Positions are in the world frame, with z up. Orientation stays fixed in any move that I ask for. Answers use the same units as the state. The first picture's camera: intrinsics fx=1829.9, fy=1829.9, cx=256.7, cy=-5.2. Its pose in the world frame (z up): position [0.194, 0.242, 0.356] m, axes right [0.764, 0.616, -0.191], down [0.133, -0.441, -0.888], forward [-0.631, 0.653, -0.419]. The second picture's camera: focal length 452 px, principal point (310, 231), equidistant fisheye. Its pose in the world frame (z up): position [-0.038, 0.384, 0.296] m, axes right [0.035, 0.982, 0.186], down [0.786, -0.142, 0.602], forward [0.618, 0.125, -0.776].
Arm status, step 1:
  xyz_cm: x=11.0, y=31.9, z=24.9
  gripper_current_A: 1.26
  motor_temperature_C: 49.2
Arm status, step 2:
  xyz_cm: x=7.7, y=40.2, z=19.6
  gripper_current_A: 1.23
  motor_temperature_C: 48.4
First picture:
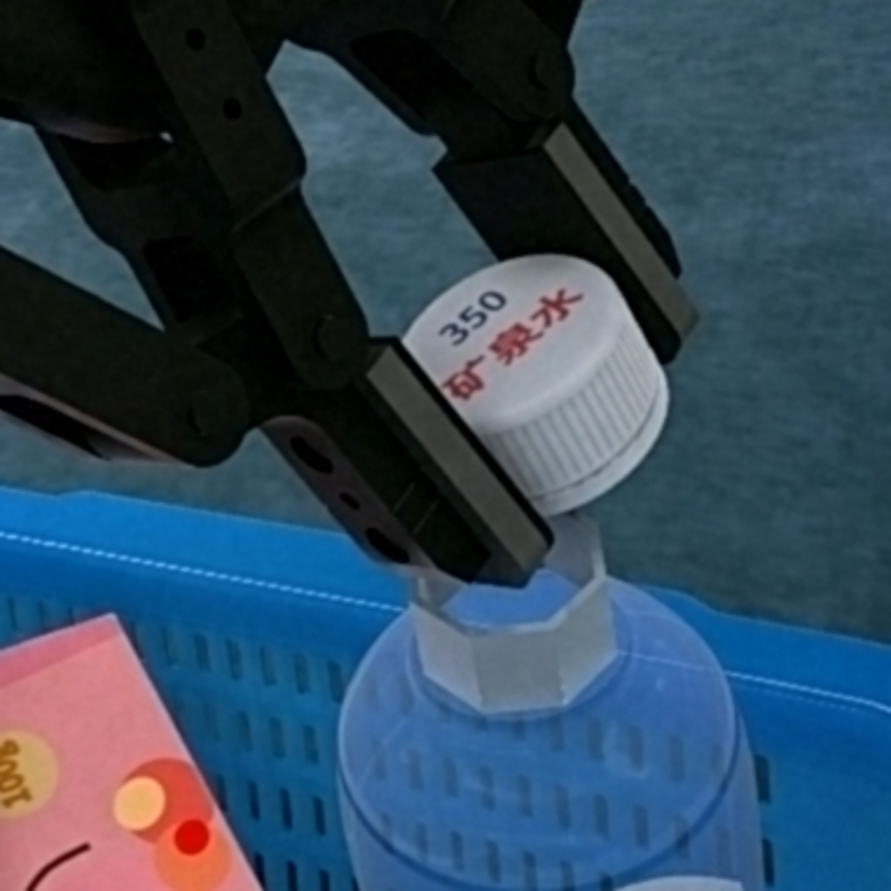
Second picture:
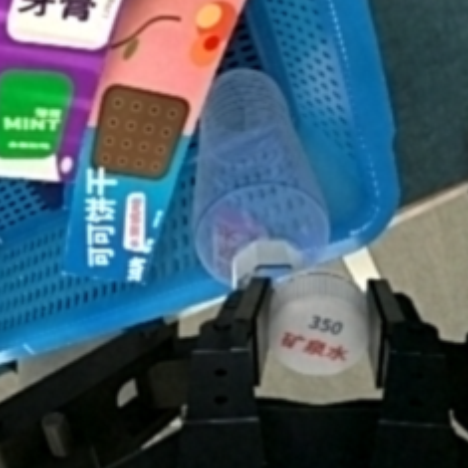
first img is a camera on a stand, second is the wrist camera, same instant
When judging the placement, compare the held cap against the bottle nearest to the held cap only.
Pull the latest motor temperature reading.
48.4 C
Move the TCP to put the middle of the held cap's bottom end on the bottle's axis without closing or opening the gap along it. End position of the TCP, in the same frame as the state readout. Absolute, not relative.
x=7.7, y=38.7, z=19.6
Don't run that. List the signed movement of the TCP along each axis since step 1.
x=-3.3, y=8.3, z=-5.3
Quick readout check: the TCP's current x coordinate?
7.7 cm
